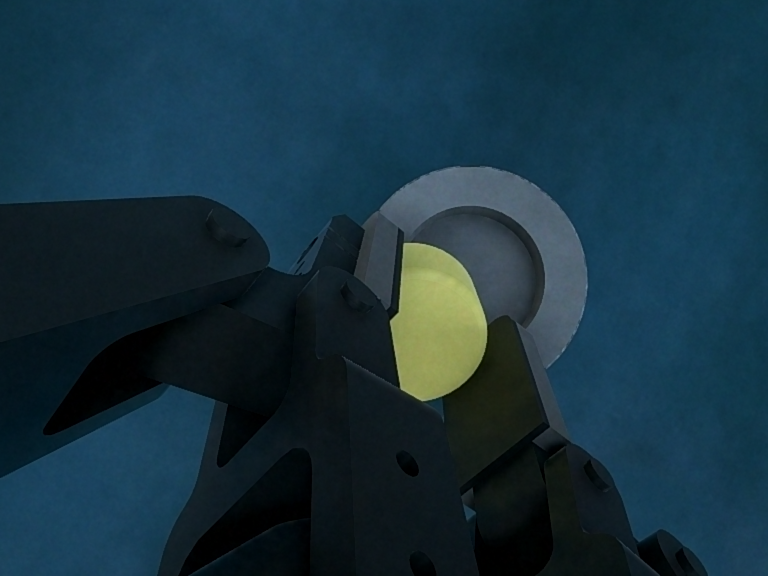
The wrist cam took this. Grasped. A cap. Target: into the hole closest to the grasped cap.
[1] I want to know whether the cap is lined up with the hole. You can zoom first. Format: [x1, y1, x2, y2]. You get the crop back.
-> [170, 50, 580, 460]
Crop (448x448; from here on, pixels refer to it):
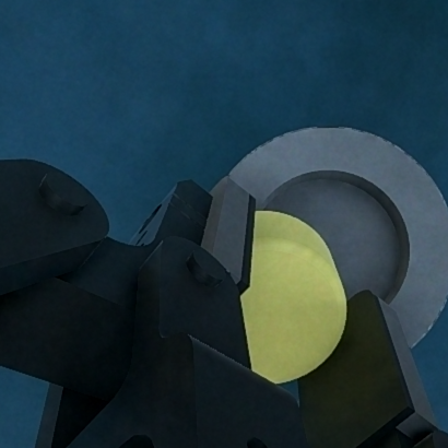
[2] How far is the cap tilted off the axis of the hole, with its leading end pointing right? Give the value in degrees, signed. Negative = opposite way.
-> -2
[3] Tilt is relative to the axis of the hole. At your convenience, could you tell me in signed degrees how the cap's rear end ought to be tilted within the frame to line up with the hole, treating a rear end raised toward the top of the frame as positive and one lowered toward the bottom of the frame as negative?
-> +26°
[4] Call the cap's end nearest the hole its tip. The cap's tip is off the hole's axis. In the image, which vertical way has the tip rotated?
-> Up
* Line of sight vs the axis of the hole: 8°
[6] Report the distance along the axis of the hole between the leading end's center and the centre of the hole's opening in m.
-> Unclear from nearly end-on: probably 0.0050 to 0.0200 m. A side view would help.
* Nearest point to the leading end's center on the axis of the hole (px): [333, 244]
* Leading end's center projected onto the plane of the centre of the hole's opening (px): [261, 282]
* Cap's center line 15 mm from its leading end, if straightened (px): [261, 276]
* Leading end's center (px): [261, 280]
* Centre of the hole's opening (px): [328, 249]
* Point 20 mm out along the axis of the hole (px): [339, 239]
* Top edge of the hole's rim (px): [327, 170]
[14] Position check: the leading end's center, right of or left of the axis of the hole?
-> Left
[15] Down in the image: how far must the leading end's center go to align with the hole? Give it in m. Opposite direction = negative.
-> -0.0076
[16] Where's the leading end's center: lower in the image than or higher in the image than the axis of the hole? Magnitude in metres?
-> Lower, 0.0076 m
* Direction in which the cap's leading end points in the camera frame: [0.00, -0.37, 0.93]
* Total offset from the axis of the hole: 0.0169 m
